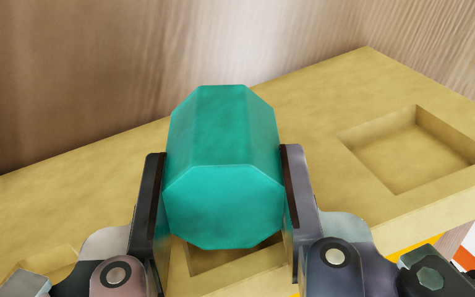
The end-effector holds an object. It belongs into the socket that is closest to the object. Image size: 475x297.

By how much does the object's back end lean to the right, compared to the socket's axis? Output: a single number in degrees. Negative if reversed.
+11
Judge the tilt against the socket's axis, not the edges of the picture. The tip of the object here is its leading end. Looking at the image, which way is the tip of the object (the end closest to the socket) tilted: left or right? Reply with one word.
left
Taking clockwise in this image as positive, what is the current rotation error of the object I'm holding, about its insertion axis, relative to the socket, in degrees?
+15°
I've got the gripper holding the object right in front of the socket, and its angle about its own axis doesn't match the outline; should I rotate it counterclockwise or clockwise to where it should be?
Rotate it 15° counterclockwise.
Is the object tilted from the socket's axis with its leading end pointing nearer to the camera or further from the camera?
further
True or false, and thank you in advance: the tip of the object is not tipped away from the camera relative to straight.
False
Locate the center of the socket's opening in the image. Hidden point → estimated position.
(230, 212)
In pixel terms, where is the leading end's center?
(226, 202)
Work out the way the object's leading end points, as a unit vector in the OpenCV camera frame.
[0.01, 0.76, 0.65]
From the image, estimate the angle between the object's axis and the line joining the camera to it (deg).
42°
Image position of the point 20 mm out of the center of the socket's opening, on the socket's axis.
(216, 170)
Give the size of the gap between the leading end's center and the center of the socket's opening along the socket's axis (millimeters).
4.9 mm
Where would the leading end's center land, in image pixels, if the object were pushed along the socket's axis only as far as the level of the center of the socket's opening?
(229, 211)
